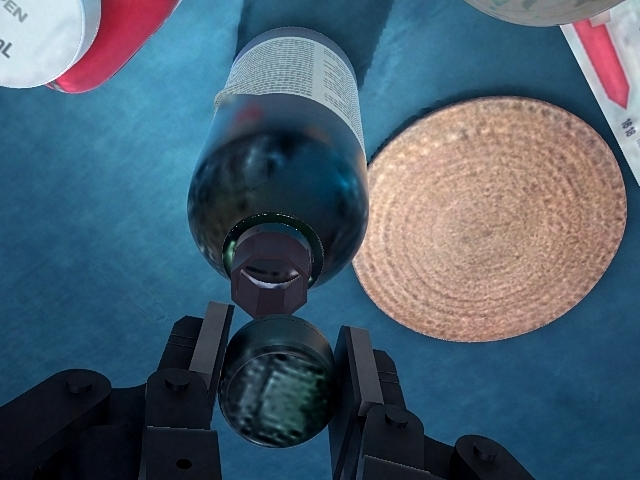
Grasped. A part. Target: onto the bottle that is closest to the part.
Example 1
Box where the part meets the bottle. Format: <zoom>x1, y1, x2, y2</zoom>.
<zoom>170, 180, 450, 460</zoom>
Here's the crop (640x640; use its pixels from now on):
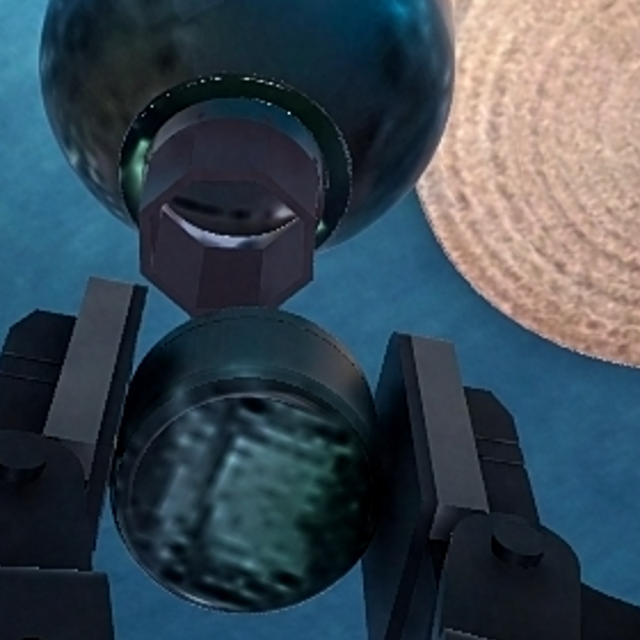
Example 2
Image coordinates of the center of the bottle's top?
[227, 246]
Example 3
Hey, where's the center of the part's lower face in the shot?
[249, 422]
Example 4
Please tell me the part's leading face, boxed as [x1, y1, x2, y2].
[122, 304, 375, 535]
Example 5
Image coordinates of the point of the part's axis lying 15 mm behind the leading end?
[246, 484]
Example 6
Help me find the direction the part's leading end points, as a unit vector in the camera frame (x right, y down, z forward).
[-0.04, -0.28, 0.96]
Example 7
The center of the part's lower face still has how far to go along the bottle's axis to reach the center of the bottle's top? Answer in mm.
27.6 mm
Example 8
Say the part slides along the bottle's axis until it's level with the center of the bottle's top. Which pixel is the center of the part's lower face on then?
[261, 287]
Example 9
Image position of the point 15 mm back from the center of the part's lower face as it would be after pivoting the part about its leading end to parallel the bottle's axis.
[241, 511]
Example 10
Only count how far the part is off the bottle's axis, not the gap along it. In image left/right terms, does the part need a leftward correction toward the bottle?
Yes
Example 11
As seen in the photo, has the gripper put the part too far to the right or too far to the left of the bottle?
It has put it too far to the right.
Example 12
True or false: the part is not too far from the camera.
False
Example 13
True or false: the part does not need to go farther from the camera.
True
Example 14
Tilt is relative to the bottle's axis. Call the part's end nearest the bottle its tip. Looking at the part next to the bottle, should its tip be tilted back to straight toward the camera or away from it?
Its tip should be tilted back toward the camera.
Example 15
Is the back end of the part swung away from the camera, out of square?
No
